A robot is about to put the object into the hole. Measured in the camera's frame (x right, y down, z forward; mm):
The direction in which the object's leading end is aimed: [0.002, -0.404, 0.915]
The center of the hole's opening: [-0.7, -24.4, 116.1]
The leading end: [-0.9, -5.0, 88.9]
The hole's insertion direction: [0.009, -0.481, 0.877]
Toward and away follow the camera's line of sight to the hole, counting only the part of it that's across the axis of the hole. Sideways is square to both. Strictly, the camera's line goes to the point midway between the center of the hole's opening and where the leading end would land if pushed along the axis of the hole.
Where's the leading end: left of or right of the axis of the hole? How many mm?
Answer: right, 0.3 mm
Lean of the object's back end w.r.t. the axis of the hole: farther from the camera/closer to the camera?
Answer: closer
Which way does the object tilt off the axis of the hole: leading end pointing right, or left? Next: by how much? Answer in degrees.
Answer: 0°
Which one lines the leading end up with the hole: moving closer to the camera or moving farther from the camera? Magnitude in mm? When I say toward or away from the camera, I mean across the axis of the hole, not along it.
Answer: closer, 3.9 mm
